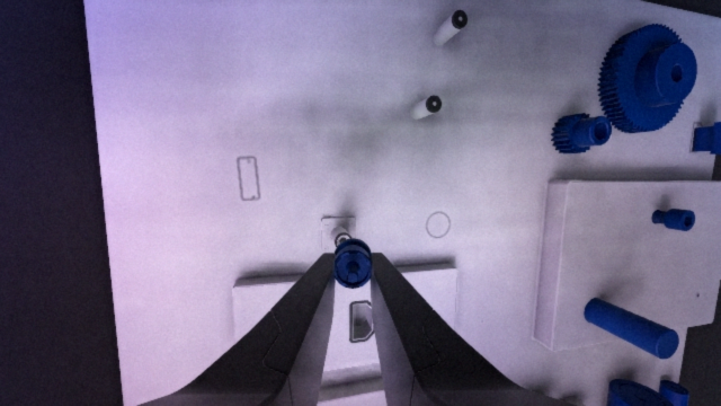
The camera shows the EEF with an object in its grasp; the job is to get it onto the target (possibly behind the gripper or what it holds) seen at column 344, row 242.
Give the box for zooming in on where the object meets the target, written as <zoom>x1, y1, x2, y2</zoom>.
<zoom>300, 170, 420, 290</zoom>
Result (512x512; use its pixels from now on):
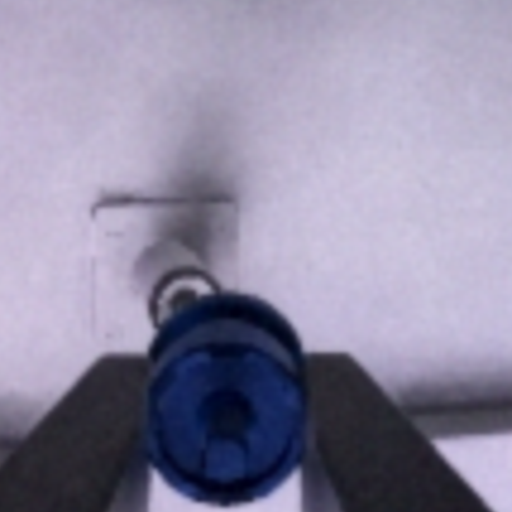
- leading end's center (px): (226, 368)
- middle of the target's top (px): (188, 308)
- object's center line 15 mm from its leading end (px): (225, 427)
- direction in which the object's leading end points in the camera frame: [-0.03, -0.11, 0.99]
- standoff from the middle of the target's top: 19.8 mm
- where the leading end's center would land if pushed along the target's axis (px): (187, 312)
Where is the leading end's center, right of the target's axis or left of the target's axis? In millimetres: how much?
0.1 mm left
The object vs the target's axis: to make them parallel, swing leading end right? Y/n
no
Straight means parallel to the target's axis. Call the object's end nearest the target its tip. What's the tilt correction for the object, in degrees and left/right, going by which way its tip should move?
12° left
